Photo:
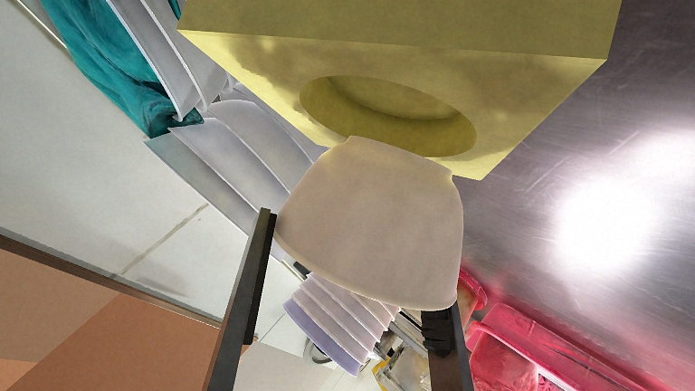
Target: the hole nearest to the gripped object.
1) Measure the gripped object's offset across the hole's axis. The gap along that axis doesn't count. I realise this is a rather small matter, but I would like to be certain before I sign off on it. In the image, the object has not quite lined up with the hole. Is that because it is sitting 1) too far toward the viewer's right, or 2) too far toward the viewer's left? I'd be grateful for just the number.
1

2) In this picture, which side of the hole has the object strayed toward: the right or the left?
It has strayed toward the right.

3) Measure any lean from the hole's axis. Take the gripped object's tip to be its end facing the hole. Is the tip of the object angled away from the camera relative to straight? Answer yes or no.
no

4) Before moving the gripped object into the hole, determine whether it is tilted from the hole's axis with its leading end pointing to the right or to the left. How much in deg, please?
right, 4 degrees

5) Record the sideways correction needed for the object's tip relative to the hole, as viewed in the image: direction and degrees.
Left, 4°

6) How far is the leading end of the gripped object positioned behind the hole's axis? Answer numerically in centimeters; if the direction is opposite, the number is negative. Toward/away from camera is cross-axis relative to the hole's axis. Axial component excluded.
0.37
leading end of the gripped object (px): (399, 154)
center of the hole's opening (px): (383, 126)
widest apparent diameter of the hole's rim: 183 px
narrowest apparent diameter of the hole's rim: 69 px
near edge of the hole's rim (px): (390, 81)
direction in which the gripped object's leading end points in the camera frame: [0.34, -0.93, -0.12]
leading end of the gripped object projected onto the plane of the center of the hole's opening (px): (404, 135)
